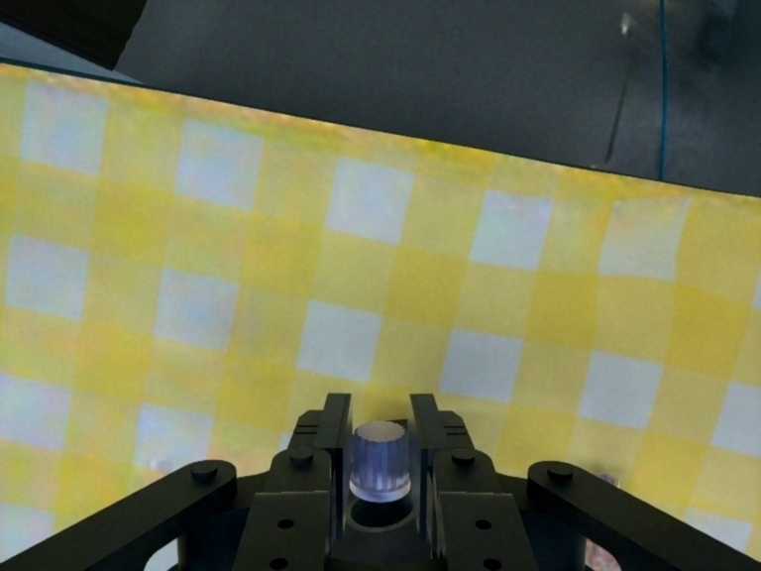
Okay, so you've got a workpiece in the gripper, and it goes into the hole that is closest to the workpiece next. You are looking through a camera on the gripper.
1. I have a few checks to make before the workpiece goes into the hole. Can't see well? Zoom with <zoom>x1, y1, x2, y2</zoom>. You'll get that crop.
<zoom>310, 410, 450, 550</zoom>
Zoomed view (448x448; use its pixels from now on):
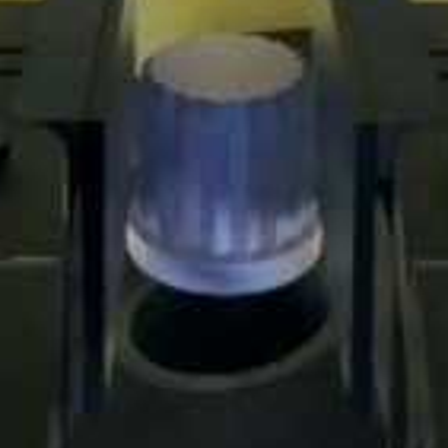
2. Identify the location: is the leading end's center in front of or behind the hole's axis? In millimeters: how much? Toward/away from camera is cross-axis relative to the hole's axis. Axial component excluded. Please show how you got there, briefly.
Leading end at x=224, y=239, hole at x=230, y=312
Gap along the axis ≈ 6.7 mm
Pushed straight in, it lands at x=235, y=308
Its miss has a component of 2.7 px away from the viewer
Scale that way ≈ 6.42 px/mm
Offset = 2.7 / 6.42 = 0.4 mm
Answer: behind, 0.4 mm
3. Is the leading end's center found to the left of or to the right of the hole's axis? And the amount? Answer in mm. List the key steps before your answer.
Leading end at x=224, y=239, hole at x=230, y=312
Gap along the axis ≈ 6.7 mm
Pushed straight in, it lands at x=235, y=308
Its miss has a component of 5.9 px to the right
Scale that way ≈ 11.32 px/mm
Offset = 5.9 / 11.32 = 0.5 mm
Answer: right, 0.5 mm
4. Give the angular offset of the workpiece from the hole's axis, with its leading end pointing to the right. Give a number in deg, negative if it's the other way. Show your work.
Leading end at x=224, y=239
10 mm back along its center line: x=225, y=133
If it were straight, that would be at x=207, y=134
The difference has a component of 17.9 px to the right
At about 11.52 px/mm, that's 17.9 / 11.52 = 1.6 mm
Its rear end leans asin(1.6 / 10) = 9° that way, so its leading end points to the left
Answer: -9
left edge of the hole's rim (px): x=129, y=331
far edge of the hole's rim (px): x=221, y=258
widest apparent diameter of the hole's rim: 204 px
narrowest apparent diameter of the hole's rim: 116 px
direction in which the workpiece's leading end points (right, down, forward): [-0.01, 0.98, 0.18]
